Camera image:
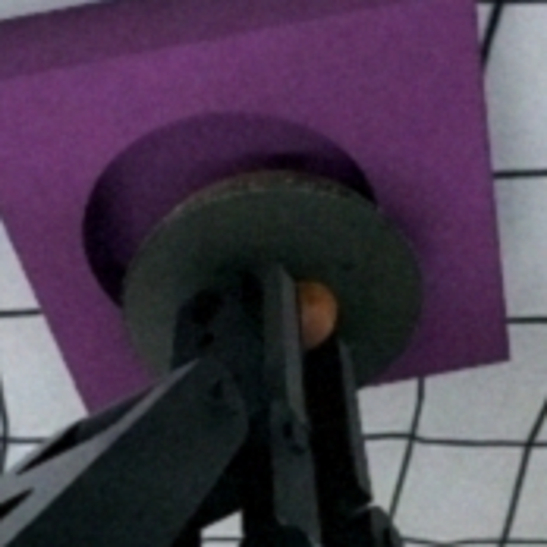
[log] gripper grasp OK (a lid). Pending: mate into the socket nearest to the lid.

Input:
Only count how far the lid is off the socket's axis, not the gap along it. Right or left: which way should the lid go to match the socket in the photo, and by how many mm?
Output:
Left, 7.9 mm
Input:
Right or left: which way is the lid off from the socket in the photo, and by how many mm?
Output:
Right, 7.9 mm
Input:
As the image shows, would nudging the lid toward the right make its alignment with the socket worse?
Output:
Yes
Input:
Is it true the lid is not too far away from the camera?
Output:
No
